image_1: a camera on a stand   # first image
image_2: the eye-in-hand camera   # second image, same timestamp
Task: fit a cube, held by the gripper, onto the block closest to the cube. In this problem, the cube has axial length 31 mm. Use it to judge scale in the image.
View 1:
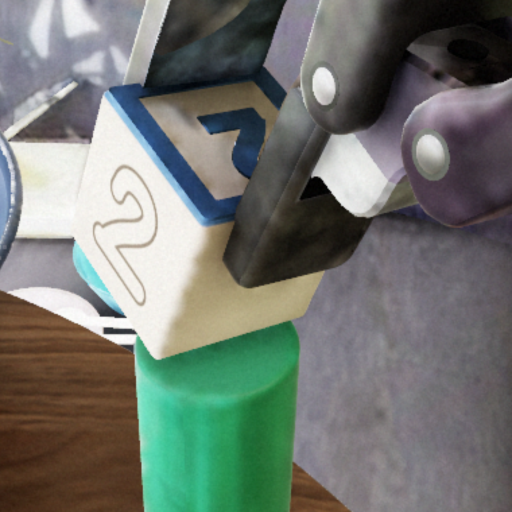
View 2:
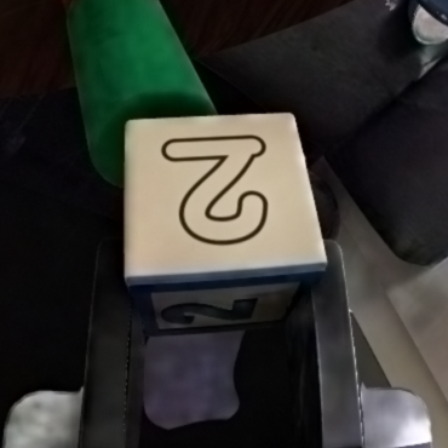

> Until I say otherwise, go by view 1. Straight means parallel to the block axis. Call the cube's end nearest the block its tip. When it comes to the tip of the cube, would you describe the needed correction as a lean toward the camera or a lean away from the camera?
Toward

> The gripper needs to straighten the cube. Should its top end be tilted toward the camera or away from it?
away

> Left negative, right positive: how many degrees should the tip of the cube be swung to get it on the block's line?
16°

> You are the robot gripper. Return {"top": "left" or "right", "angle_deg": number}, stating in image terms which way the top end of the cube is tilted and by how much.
{"top": "right", "angle_deg": 16}

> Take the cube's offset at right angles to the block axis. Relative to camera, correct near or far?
Near

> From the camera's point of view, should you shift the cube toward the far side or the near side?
The near side

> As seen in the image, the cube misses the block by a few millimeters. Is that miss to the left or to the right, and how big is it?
To the left, 4.8 mm

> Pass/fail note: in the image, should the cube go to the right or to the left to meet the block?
To the right

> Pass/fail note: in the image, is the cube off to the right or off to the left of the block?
Off to the left
